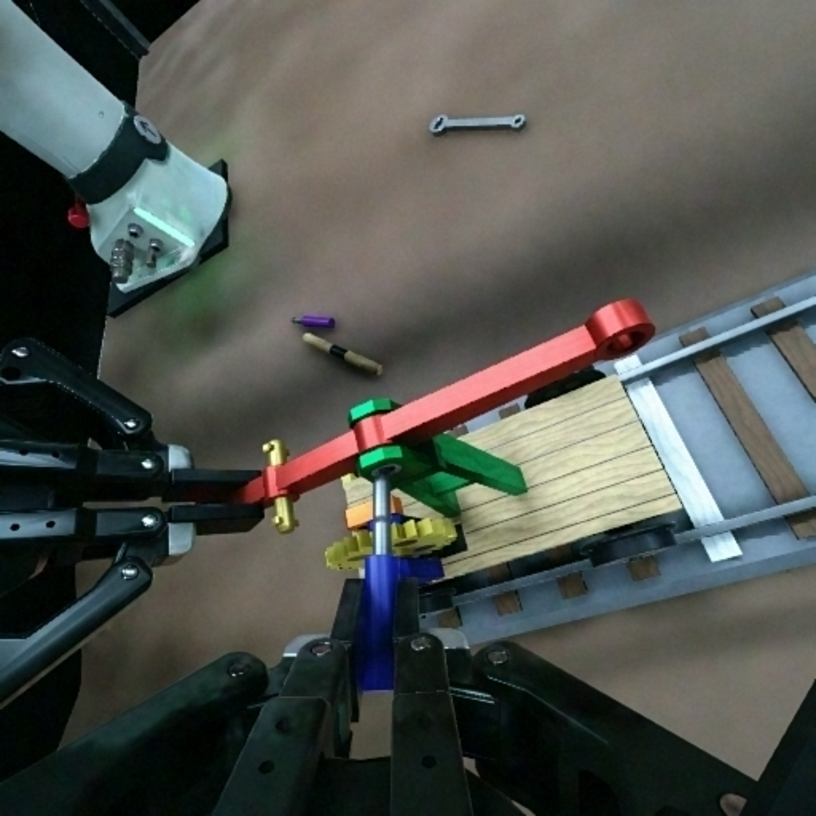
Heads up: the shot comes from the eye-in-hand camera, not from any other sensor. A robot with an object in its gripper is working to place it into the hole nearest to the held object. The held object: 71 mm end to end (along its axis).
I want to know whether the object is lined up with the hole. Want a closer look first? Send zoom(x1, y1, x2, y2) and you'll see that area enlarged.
zoom(300, 380, 460, 540)
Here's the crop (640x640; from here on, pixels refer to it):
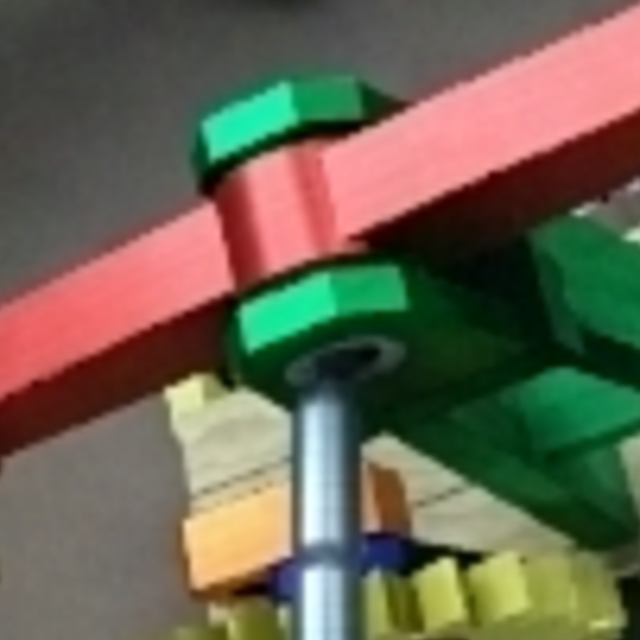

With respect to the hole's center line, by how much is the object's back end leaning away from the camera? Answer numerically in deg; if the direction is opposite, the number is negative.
-5.2

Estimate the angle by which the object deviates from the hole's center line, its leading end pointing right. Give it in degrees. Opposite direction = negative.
10.5

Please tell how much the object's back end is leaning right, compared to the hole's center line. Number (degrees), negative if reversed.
-10.5

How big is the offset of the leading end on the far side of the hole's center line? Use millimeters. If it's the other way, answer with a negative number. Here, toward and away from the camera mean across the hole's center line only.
2

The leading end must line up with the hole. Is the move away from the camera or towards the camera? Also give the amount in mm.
2 mm towards
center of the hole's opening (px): [345, 361]
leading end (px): [326, 386]
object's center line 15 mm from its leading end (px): [327, 534]
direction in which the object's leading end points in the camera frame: [-0.04, -0.85, 0.53]
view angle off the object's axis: 66.2°
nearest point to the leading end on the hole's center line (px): [348, 375]
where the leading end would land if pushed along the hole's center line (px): [323, 372]
